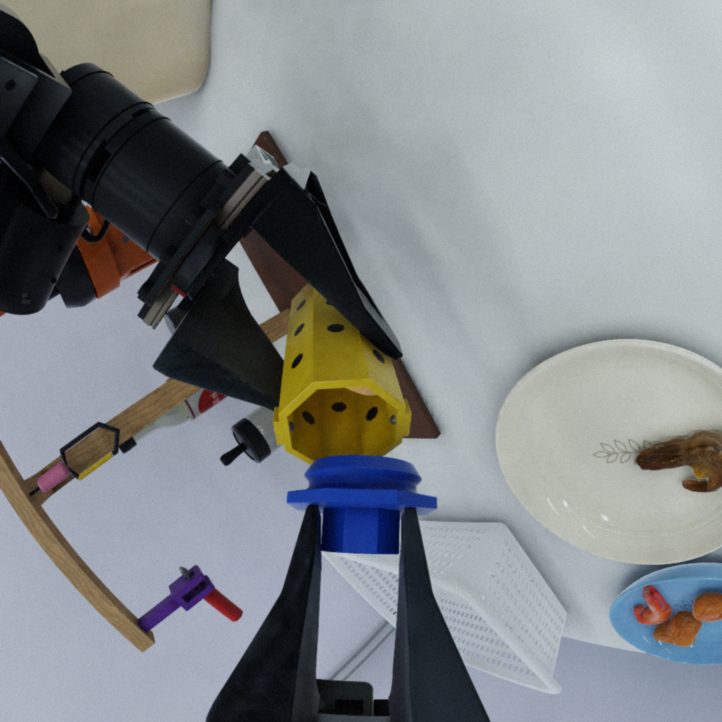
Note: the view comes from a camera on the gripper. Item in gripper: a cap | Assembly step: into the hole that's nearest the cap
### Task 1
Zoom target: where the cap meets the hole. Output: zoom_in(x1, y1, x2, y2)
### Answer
zoom_in(220, 320, 470, 570)
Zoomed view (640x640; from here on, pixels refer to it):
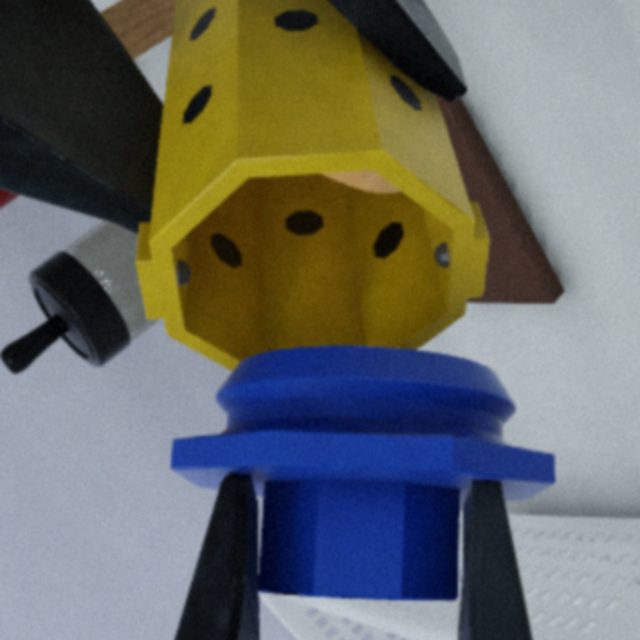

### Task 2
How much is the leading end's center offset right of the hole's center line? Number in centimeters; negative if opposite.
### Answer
0.54

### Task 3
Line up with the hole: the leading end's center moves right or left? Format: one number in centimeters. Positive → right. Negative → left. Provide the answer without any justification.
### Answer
-0.54

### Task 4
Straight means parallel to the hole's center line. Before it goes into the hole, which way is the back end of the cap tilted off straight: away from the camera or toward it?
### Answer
The back end is tilted 28° away from the camera.

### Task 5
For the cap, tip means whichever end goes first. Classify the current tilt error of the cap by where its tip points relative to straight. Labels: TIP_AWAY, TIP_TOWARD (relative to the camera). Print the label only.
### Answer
TIP_TOWARD
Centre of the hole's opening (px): (315, 283)
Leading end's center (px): (366, 377)
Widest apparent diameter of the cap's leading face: 274 px
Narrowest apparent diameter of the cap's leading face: 59 px
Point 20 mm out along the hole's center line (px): (326, 388)
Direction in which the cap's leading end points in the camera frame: [0.04, -0.88, 0.48]
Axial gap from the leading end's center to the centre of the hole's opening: 1.87 cm
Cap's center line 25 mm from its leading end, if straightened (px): (391, 539)
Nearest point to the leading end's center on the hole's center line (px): (325, 381)
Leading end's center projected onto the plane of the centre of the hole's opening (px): (352, 280)
